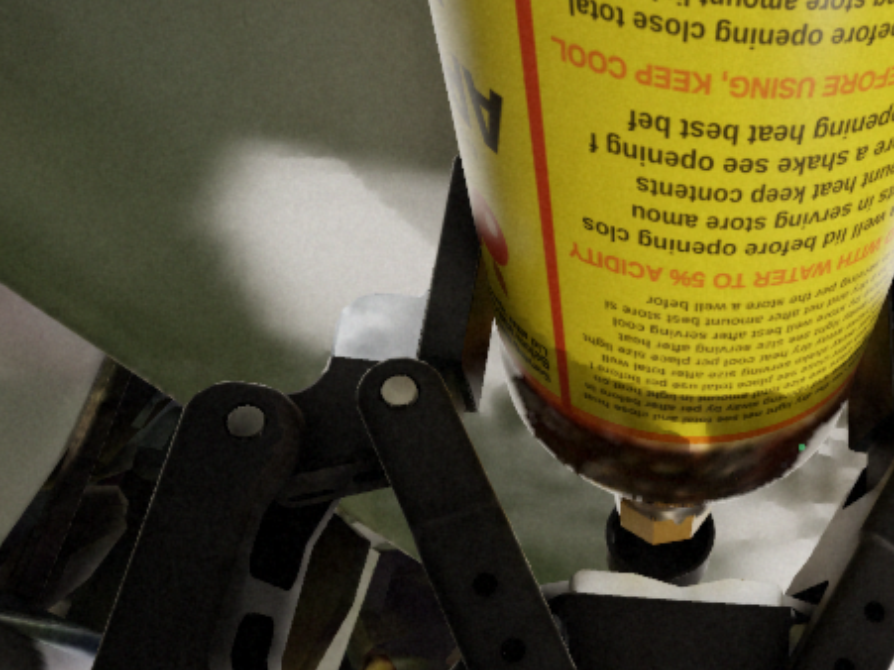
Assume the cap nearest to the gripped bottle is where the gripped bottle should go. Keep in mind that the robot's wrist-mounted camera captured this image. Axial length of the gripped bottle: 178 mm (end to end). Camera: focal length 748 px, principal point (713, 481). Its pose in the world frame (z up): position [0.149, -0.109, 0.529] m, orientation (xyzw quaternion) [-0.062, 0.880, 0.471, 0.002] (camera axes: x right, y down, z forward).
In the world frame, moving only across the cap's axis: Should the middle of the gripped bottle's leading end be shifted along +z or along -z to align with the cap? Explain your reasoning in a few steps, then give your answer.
Move right ≈ 0.2 mm, along [-1.00, 0.00, -0.02]
Move to the far side ≈ -1.6 mm, along [0.02, -0.01, -1.00]
z: 0.2 × -0.02 + -1.6 × -1.0 = 1.6 mm
Answer: +z
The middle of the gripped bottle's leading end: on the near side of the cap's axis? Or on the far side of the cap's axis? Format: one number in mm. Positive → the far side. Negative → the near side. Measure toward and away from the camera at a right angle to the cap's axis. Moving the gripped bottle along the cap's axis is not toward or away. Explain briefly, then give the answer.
Leading end at (662, 503), cap at (660, 530)
Gap along the axis ≈ 11.9 mm
Pushed straight in, it lands at (660, 525)
Its miss has a component of 5.0 px to the far side
Scale that way ≈ 3.12 px/mm
Offset = 5.0 / 3.12 = 1.6 mm
Answer: 1.6
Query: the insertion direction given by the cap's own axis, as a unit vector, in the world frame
[0.00, 1.00, -0.01]
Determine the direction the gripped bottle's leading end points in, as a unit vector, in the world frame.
[-0.01, 1.00, -0.01]
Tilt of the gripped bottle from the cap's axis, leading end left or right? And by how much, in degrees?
1° right
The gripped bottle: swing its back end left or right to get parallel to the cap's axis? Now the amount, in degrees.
1° right
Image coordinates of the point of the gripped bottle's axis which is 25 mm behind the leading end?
(666, 449)
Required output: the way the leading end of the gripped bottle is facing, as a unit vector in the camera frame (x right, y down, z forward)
[-0.10, 0.54, 0.84]
